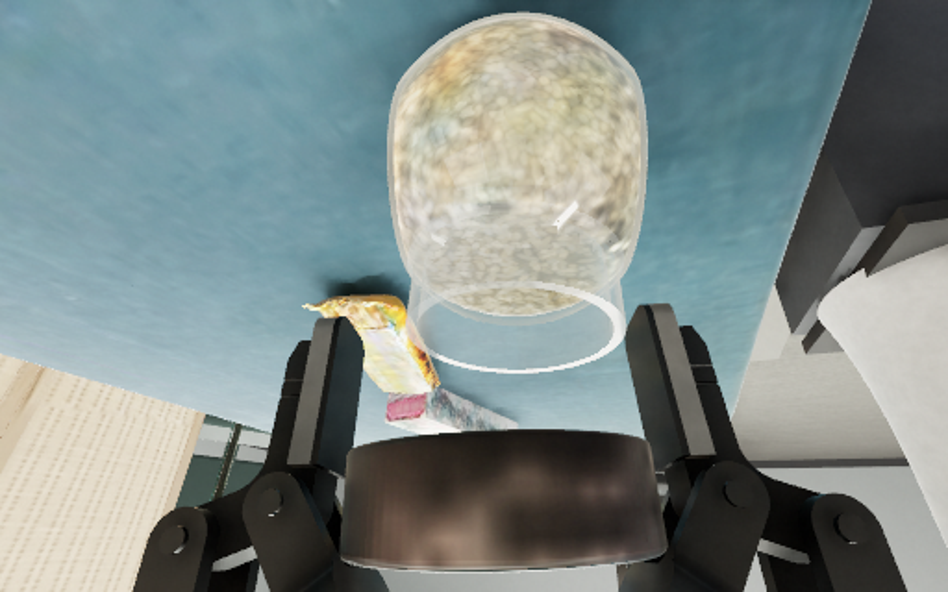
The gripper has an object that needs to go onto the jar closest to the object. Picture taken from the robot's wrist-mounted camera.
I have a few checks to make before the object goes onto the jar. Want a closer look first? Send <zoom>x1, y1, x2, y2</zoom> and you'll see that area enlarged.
<zoom>290, 12, 870, 592</zoom>
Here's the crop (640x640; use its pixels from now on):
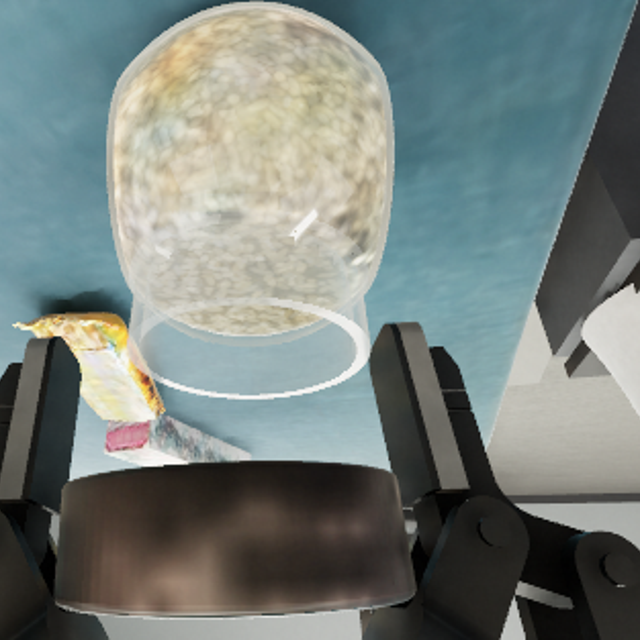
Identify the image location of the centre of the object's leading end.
x=227, y=485
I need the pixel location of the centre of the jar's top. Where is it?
x=245, y=358
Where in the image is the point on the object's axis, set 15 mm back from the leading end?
x=231, y=567
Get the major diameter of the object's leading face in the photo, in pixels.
334 px
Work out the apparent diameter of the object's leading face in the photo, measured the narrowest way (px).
39 px
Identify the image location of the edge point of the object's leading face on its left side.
x=70, y=490
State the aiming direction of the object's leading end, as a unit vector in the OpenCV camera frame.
[-0.03, -0.90, 0.43]
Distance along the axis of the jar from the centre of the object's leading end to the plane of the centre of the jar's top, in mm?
33 mm
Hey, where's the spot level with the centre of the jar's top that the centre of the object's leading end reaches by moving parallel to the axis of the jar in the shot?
x=230, y=342
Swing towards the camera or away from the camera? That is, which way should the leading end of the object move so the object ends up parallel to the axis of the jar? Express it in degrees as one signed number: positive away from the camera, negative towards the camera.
4
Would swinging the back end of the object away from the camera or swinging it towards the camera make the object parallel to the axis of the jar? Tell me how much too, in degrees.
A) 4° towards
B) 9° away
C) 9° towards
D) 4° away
A
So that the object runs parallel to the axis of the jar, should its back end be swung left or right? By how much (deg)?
Left, 4°
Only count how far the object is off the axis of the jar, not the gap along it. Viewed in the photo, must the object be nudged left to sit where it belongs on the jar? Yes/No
No
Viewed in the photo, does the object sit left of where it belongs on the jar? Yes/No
Yes
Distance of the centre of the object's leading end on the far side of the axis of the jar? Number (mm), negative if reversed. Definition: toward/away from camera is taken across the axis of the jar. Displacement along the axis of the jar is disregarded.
-9
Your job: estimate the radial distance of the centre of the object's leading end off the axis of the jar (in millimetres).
10 mm
